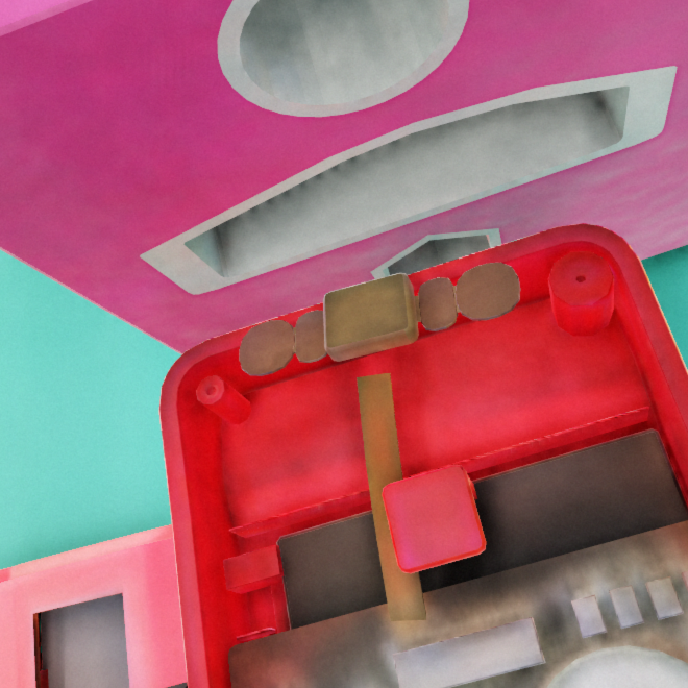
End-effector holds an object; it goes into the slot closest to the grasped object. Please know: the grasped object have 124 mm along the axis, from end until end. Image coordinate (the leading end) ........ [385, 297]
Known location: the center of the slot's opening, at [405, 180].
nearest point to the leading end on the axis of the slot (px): [437, 282]
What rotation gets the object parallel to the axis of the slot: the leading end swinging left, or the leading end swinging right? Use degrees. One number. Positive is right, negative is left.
-1
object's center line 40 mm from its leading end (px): [465, 612]
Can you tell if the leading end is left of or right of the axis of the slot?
left
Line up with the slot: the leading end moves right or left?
right
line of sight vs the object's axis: 62 deg
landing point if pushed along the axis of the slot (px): [355, 195]
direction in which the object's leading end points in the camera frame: [-0.22, -0.86, 0.47]
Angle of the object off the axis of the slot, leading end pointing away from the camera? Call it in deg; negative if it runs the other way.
7
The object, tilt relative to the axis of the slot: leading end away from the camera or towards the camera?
away
